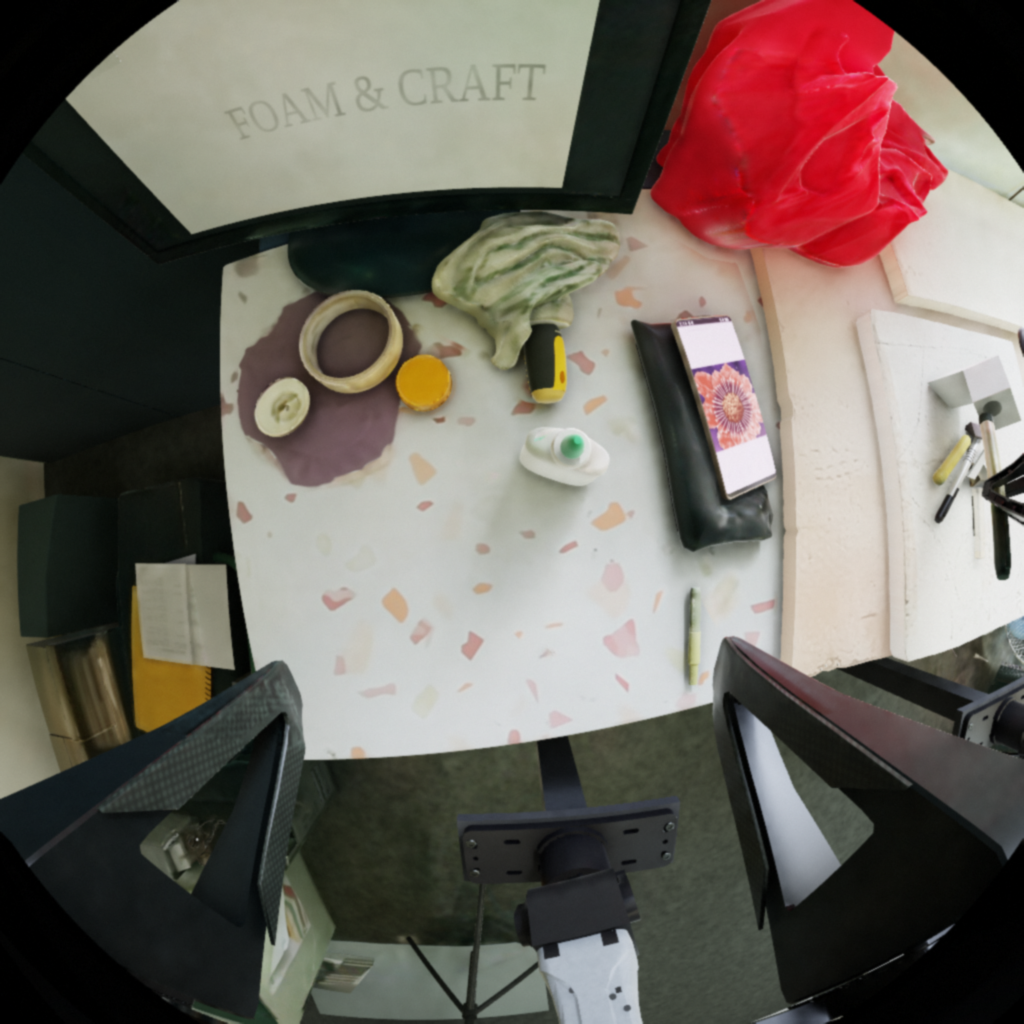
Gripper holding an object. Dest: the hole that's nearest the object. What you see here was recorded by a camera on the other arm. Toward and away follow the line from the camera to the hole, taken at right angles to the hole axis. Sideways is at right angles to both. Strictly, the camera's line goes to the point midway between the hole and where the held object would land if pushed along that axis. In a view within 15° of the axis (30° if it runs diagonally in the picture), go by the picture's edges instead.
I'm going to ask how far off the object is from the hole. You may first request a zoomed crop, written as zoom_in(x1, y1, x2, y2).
zoom_in(910, 380, 1010, 480)
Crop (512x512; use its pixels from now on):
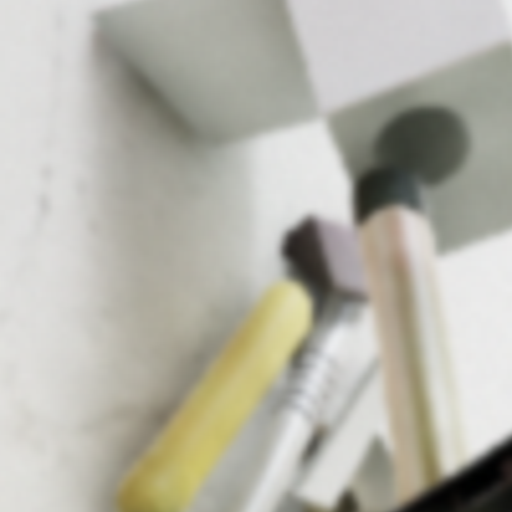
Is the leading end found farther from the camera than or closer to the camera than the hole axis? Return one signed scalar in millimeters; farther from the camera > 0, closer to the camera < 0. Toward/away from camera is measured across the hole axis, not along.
1
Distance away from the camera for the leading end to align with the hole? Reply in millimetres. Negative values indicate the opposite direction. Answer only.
-1
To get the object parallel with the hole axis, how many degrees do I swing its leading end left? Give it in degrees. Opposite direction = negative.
3.6
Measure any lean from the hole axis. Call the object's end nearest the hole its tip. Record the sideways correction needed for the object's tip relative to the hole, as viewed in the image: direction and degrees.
Left, 3.6°
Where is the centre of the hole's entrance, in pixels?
[421, 148]
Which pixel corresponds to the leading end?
[384, 185]
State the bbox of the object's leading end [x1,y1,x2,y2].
[350, 159, 417, 211]
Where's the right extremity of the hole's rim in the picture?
[470, 132]
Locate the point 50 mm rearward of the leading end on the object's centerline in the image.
[425, 417]
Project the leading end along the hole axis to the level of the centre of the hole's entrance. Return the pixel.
[379, 167]
